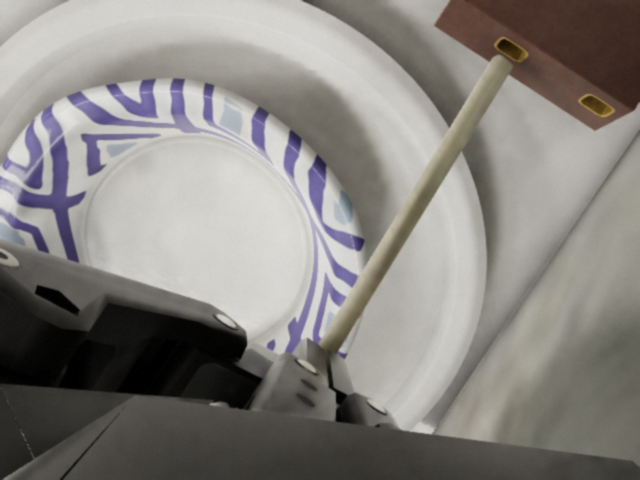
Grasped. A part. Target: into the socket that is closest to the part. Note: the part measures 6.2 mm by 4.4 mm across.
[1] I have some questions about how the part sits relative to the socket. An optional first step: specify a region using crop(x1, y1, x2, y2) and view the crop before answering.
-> crop(440, 0, 550, 110)
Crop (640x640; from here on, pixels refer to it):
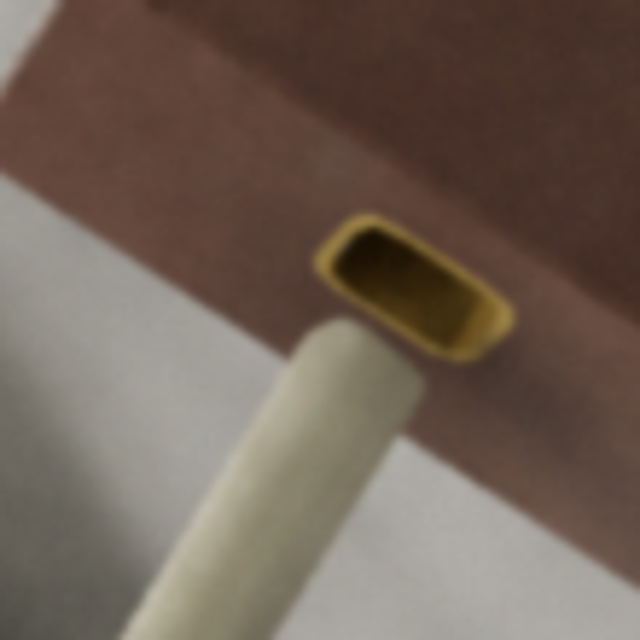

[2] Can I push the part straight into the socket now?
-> Not yet. Roll the part 9.7° counterclockwise, as seen from its tail end. Then slide it straight in.

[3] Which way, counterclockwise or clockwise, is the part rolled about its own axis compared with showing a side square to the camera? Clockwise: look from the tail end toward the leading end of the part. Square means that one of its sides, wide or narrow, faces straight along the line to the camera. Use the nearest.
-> Clockwise

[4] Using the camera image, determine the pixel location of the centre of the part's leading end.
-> (369, 357)

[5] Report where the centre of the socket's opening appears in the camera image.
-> (413, 290)

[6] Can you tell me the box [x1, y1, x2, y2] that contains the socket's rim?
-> [330, 227, 498, 350]

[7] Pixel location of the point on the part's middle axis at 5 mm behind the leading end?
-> (321, 435)

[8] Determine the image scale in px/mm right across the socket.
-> 19.9

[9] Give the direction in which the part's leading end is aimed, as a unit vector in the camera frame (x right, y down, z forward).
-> [0.53, -0.83, 0.15]

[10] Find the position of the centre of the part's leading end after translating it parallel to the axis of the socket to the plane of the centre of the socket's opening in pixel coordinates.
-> (412, 286)
